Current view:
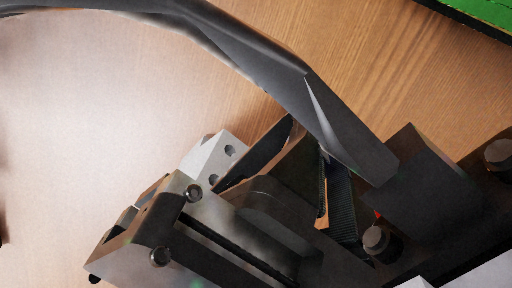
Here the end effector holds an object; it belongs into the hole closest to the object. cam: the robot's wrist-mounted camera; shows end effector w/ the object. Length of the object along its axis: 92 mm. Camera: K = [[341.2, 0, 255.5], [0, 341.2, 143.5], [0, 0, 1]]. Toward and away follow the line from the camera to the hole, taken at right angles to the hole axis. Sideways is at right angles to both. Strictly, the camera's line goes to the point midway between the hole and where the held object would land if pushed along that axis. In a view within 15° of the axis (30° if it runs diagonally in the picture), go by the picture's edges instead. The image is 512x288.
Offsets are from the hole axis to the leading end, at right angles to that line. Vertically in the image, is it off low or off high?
High
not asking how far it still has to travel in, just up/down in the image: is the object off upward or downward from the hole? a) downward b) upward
b
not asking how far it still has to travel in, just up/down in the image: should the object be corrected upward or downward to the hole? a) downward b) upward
a
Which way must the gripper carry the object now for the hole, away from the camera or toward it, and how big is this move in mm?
Toward the camera, 7.4 mm.
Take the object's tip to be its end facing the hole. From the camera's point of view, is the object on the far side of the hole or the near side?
The far side
